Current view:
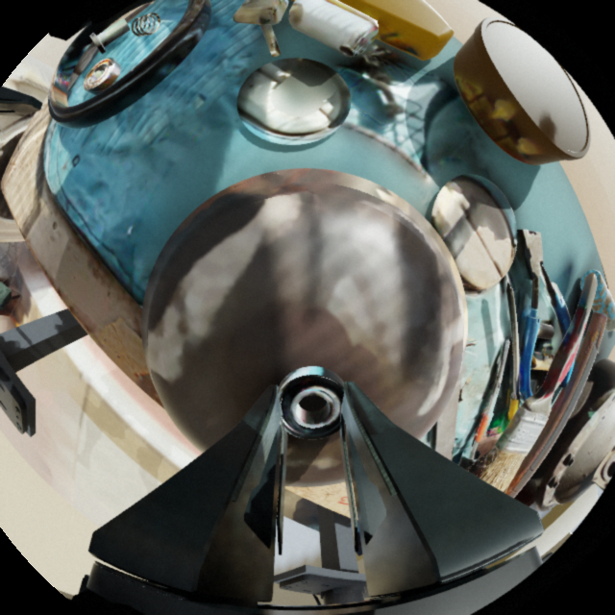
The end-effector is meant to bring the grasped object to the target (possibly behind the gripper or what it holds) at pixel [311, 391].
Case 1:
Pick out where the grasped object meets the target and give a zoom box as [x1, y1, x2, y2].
[140, 250, 450, 560]
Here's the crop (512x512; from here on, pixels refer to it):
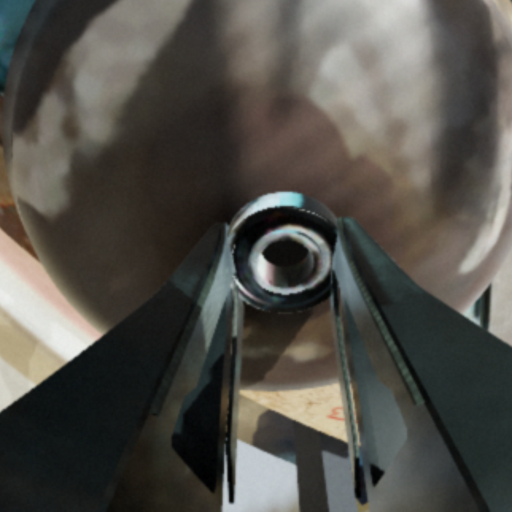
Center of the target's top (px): (283, 232)
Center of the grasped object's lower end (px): (284, 245)
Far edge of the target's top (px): (291, 342)
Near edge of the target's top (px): (271, 76)
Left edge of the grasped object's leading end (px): (225, 248)
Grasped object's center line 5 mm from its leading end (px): (285, 255)
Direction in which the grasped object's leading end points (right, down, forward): [-0.01, -0.14, 0.99]
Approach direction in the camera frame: [-0.02, -0.22, 0.97]
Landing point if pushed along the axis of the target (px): (283, 237)
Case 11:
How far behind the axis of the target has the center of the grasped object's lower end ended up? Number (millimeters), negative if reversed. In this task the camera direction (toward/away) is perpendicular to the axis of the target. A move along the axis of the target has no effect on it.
+1.4
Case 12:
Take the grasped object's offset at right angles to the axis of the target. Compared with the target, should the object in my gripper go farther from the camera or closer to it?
It should go closer to the camera.
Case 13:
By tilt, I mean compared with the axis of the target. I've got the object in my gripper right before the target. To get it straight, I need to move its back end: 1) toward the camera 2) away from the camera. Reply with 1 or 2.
2
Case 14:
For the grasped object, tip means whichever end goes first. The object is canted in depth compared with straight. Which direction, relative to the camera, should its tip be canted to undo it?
Toward the camera
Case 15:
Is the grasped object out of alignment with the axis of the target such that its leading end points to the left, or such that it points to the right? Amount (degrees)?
0 degrees
